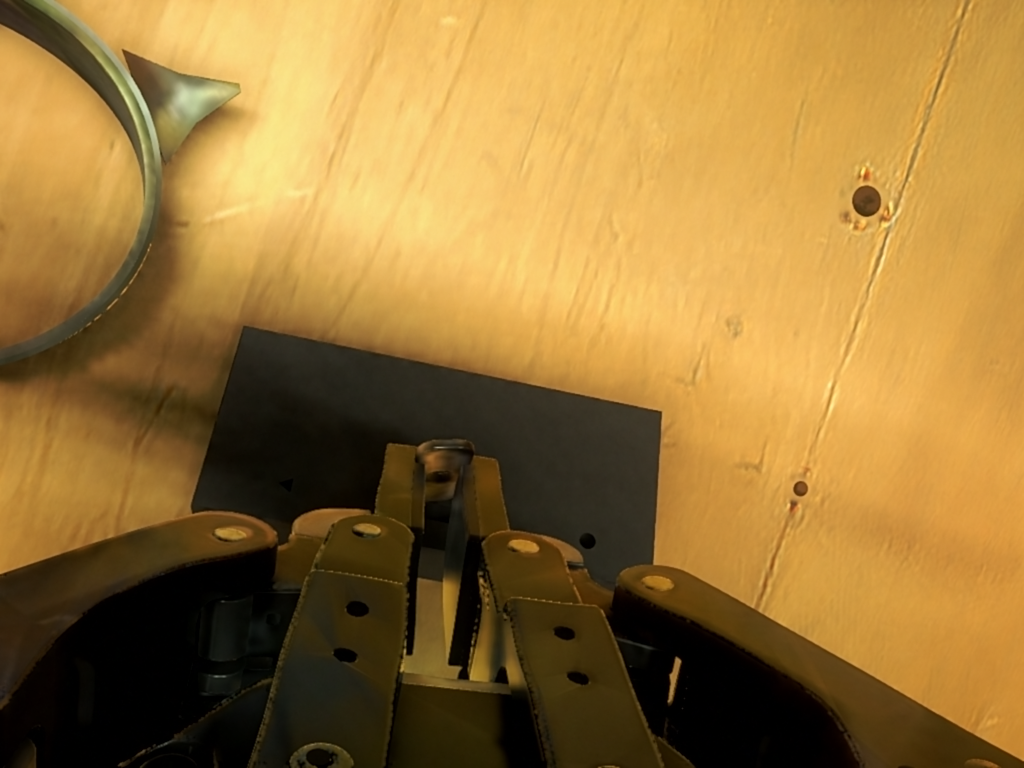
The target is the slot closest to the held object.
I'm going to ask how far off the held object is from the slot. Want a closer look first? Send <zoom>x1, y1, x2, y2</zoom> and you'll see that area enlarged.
<zoom>370, 420, 500, 550</zoom>
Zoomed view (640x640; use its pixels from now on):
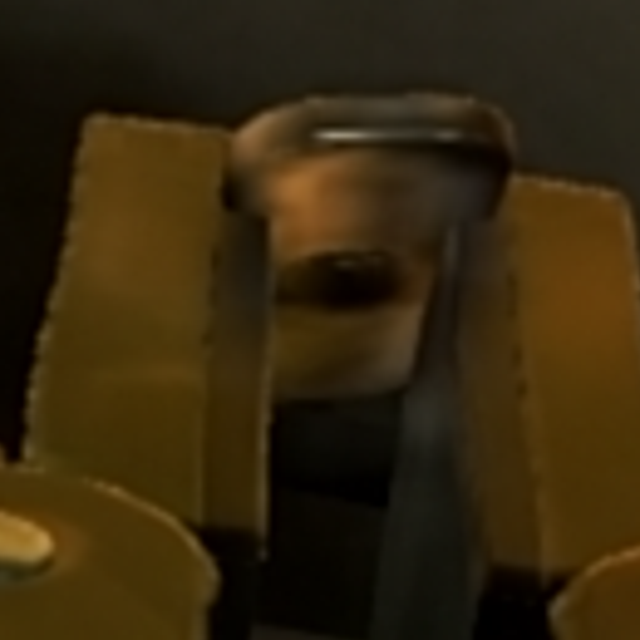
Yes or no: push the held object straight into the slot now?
No. Twist the held object 13.5° clockwise, as seen from its rear end. Move the held object 2.7 mm right. Then slide it straight in.
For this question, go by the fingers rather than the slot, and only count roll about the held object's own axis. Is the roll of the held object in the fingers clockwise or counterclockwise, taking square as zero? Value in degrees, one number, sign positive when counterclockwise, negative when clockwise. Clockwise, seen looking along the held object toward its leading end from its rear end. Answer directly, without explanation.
10.3
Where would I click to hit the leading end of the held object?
(300, 380)
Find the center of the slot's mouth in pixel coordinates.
(345, 458)
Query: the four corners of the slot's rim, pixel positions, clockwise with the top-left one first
(210, 392), (492, 445), (480, 525), (195, 471)
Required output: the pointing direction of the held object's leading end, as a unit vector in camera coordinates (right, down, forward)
[-0.19, 0.45, 0.87]
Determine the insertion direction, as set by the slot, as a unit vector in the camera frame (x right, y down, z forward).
[-0.20, 0.45, 0.87]
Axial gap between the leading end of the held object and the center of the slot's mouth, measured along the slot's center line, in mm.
6.7 mm
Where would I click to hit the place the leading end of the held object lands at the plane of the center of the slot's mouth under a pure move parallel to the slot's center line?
(279, 438)
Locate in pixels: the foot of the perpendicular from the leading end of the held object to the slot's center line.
(368, 401)
